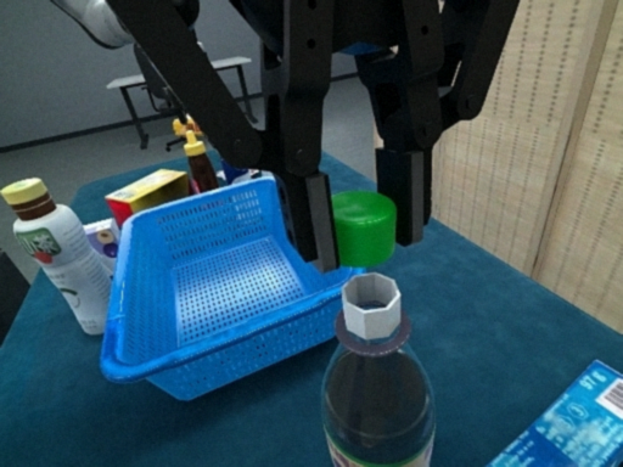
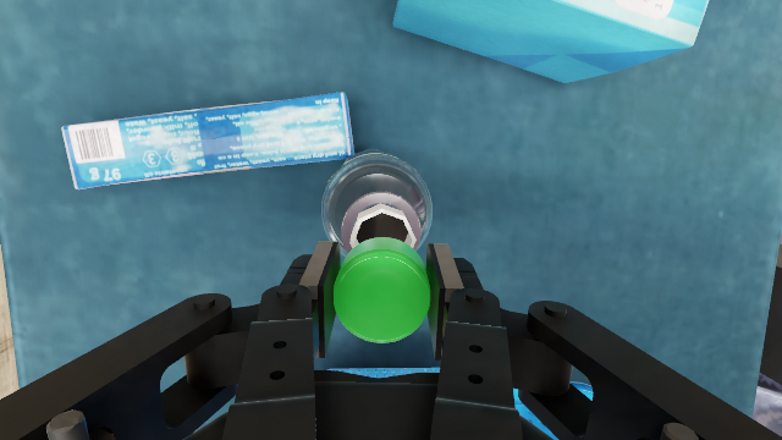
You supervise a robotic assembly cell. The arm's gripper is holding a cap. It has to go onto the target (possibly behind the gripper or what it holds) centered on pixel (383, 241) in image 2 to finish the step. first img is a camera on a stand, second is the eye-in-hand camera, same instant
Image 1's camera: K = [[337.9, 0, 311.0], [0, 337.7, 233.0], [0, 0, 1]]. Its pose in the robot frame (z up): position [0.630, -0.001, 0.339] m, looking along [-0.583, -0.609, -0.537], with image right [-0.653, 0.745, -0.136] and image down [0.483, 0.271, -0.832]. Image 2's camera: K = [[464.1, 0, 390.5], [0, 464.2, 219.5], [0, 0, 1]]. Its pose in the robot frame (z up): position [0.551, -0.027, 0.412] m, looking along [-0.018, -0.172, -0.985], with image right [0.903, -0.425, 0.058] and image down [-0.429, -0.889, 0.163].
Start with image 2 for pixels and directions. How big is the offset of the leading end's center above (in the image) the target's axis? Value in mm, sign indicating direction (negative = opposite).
-10
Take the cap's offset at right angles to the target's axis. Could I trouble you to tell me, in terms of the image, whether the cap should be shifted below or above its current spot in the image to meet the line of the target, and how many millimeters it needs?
Above, 10 mm
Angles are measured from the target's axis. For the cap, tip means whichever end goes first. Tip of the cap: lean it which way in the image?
Left
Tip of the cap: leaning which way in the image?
Right
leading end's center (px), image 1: x=357, y=245
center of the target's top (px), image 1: x=369, y=291
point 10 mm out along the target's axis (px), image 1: x=368, y=273
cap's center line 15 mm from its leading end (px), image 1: x=356, y=214
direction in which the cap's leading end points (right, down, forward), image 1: [0.08, 0.86, 0.51]
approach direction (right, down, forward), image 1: [0.14, 0.83, 0.54]
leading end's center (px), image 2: x=383, y=279
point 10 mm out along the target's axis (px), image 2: x=384, y=247
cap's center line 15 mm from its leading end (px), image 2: x=382, y=294
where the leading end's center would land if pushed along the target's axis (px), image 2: x=381, y=266
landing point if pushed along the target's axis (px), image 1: x=359, y=277
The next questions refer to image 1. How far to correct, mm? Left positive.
-4 mm
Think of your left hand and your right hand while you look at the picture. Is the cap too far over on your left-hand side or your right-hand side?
It's too far over on the left-hand side.
